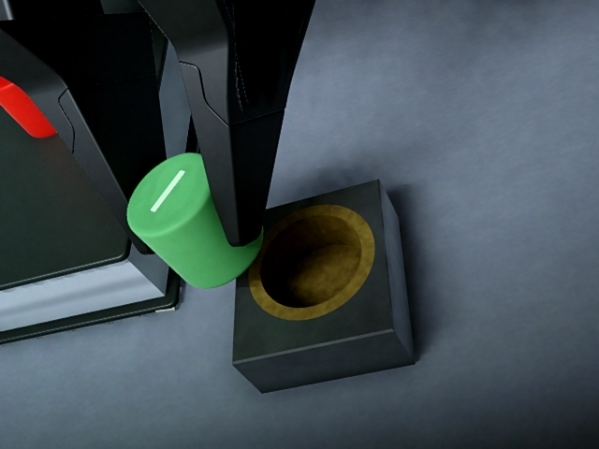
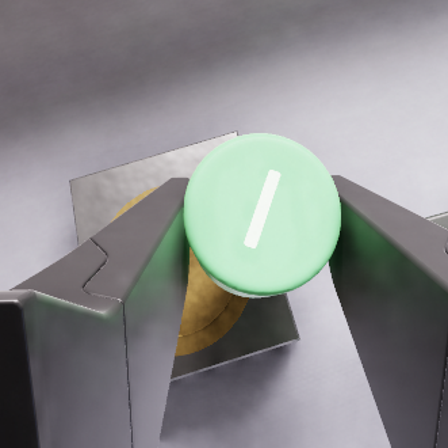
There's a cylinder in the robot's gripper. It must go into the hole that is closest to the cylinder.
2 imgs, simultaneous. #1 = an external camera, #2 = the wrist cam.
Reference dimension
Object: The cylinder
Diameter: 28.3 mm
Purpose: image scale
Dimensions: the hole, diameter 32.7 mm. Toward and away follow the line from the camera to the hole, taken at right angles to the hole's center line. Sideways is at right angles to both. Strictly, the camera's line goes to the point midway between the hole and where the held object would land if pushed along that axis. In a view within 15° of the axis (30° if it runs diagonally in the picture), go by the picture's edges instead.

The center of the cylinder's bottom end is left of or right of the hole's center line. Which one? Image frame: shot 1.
Left
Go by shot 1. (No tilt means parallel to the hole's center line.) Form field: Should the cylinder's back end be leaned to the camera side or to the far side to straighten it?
The back end should be leaned 5° to the camera side.
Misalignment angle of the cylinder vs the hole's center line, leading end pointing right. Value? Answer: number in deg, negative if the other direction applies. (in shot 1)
+3
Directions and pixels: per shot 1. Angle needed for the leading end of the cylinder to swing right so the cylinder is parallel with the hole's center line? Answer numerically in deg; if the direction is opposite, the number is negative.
-3
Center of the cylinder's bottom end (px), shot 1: (223, 249)
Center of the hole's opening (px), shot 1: (309, 259)
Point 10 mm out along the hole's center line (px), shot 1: (297, 241)
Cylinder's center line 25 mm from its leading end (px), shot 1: (175, 198)
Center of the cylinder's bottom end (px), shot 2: (253, 229)
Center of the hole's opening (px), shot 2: (174, 263)
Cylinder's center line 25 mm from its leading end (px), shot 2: (261, 211)
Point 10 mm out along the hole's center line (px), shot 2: (166, 259)
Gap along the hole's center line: 15.1 mm
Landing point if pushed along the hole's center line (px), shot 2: (255, 239)
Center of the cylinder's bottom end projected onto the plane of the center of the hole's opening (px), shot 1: (245, 275)
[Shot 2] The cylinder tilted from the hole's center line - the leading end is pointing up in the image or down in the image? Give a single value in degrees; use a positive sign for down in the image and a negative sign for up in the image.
-1
